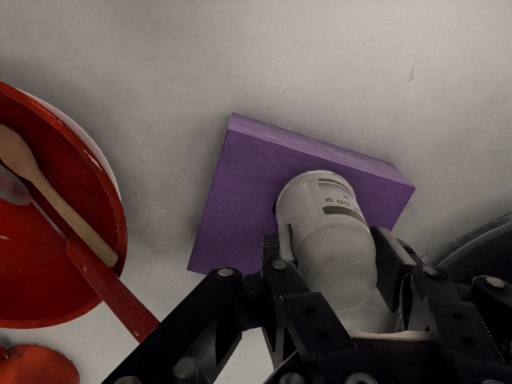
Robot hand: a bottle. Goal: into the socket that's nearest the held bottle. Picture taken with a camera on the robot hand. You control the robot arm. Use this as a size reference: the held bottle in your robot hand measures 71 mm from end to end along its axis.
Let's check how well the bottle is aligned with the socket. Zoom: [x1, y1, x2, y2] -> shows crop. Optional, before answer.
[140, 110, 400, 370]
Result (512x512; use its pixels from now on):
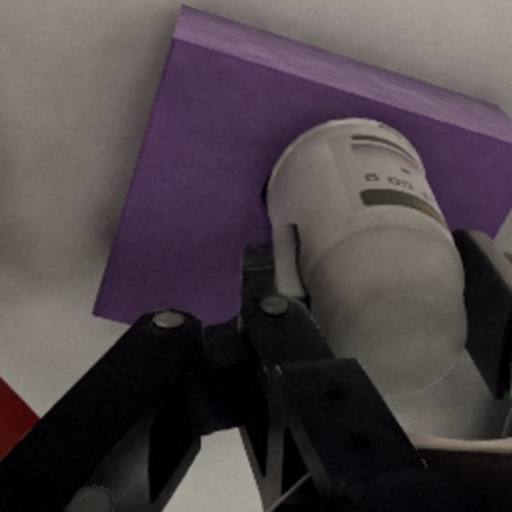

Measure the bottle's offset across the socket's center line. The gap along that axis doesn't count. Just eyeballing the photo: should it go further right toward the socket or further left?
It should go further left.

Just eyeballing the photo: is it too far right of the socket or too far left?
It's too far right.

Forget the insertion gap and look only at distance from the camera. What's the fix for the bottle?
Move it away from the camera.

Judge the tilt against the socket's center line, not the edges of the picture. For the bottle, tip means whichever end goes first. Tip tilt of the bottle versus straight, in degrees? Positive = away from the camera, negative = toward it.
+4°
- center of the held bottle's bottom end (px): (345, 193)
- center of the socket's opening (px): (337, 206)
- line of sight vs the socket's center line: 31 degrees
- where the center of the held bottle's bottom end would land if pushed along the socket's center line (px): (343, 186)
